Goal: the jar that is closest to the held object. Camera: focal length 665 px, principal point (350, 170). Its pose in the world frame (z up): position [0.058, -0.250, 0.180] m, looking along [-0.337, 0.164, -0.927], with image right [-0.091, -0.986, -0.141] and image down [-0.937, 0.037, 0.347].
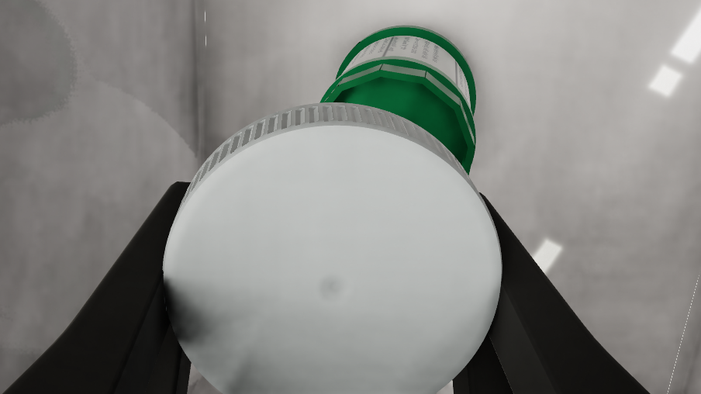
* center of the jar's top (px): (388, 153)
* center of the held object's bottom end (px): (332, 255)
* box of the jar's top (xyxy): [307, 71, 473, 227]
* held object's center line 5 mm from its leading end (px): (333, 272)
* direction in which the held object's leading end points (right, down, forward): [-0.06, -0.32, 0.94]
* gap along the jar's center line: 54 mm
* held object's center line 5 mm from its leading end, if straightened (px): (325, 273)
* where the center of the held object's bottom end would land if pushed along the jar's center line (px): (375, 133)
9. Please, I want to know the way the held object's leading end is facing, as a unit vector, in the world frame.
[-0.01, 0.21, -0.98]
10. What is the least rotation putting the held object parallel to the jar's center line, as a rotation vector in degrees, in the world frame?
[-12, -1, 0]
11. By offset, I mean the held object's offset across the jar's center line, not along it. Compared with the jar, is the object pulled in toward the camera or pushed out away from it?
Pulled in
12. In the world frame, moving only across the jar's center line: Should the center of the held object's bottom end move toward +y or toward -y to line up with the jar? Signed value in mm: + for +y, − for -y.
-2
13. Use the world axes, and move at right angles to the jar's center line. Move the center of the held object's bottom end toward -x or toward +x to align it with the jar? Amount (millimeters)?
-x, 4 mm
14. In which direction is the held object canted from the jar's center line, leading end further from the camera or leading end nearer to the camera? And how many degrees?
further, 5°
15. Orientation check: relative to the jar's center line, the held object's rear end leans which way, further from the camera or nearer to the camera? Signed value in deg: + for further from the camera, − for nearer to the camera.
-5
